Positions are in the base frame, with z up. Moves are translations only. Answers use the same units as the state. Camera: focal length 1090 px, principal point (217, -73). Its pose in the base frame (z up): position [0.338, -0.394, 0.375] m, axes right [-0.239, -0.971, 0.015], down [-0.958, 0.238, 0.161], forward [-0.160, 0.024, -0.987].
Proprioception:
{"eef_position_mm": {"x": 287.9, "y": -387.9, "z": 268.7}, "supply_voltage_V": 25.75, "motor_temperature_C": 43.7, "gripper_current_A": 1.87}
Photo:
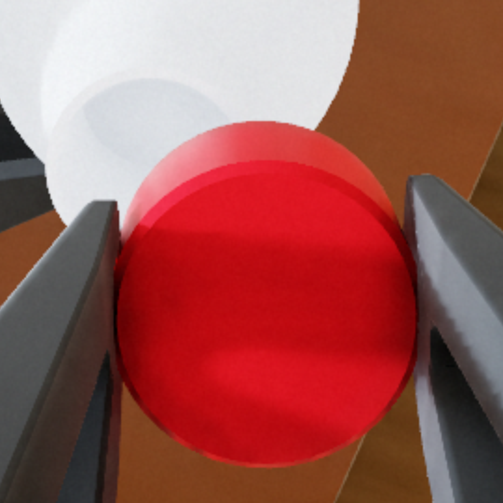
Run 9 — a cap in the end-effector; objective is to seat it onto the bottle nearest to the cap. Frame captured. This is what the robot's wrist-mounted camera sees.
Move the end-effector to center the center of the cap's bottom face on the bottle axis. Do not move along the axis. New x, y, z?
{"x": 297.2, "y": -377.4, "z": 268.7}
